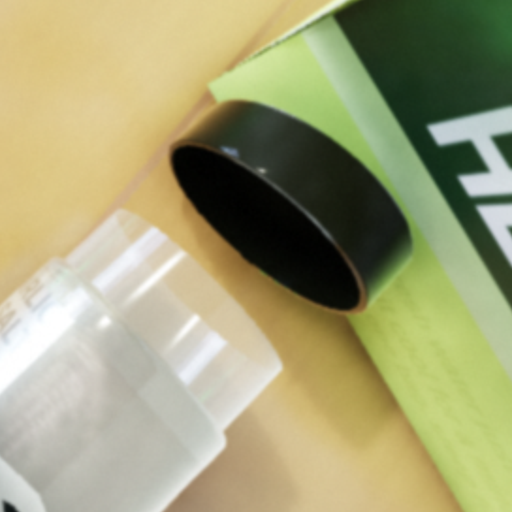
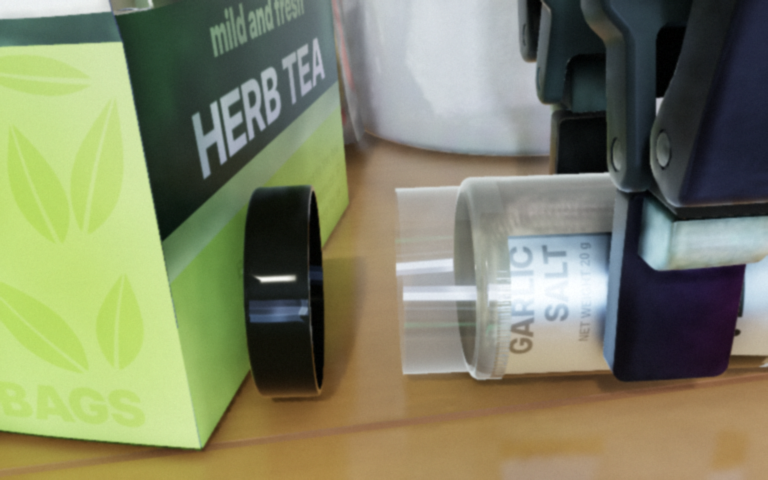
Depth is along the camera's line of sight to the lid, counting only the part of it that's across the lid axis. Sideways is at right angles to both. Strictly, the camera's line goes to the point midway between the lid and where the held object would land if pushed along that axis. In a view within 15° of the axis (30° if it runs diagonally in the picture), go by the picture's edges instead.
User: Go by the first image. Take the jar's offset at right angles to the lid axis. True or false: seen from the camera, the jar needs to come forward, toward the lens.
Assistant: False
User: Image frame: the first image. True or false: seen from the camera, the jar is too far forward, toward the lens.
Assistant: True
